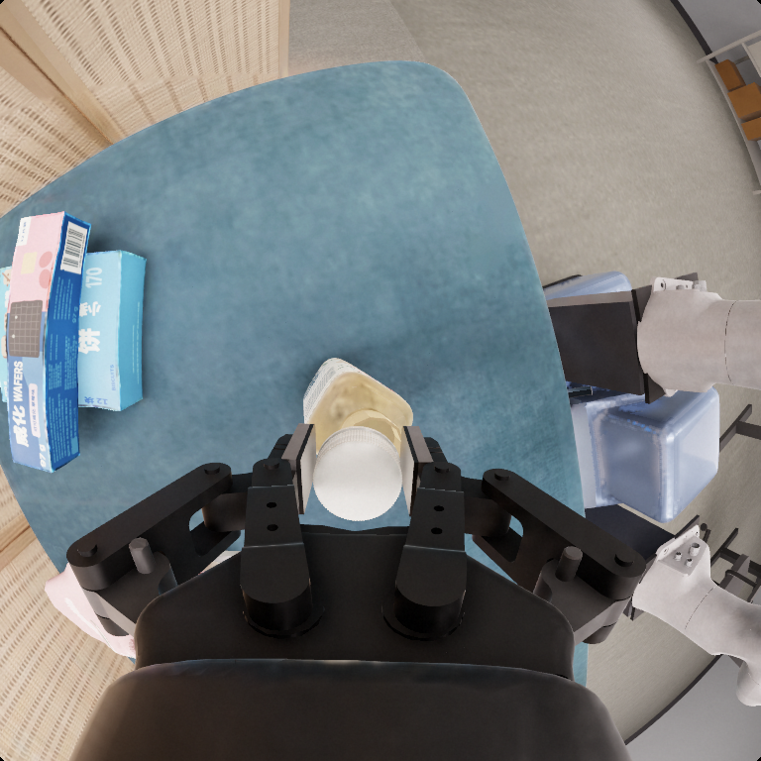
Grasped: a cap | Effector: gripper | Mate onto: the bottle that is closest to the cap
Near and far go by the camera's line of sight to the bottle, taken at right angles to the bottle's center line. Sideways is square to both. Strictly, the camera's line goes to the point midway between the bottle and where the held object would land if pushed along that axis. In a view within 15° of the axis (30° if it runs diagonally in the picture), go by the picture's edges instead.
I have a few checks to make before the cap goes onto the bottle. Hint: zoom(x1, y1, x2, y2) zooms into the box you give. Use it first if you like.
zoom(240, 380, 410, 550)
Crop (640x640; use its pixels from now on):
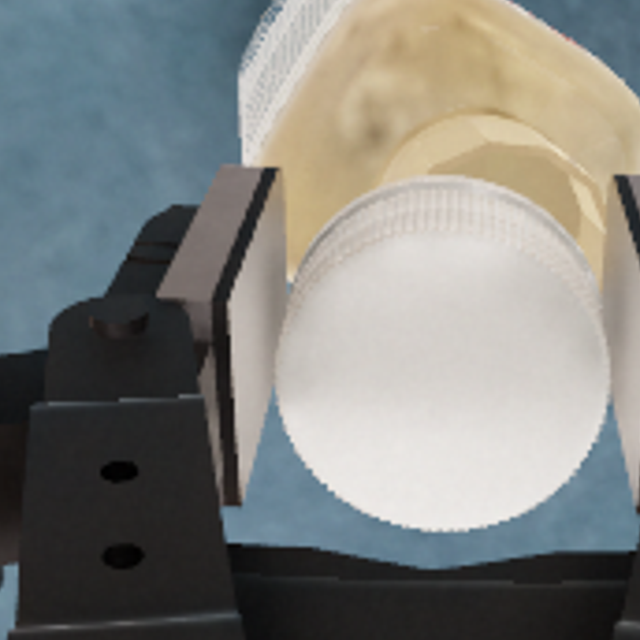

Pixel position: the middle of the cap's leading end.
(443, 327)

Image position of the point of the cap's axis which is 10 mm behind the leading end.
(443, 357)

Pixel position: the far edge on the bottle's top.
(555, 349)

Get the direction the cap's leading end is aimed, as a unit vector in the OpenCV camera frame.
[-0.05, -0.12, 0.99]

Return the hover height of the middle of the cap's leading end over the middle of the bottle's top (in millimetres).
23.9

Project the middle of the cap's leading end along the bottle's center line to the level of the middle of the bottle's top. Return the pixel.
(416, 267)

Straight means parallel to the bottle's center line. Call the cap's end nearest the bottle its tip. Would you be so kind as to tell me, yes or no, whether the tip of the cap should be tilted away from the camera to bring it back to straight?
No

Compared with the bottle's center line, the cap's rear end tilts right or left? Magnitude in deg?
8 degrees left

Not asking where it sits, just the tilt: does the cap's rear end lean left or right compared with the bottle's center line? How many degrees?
8 degrees left
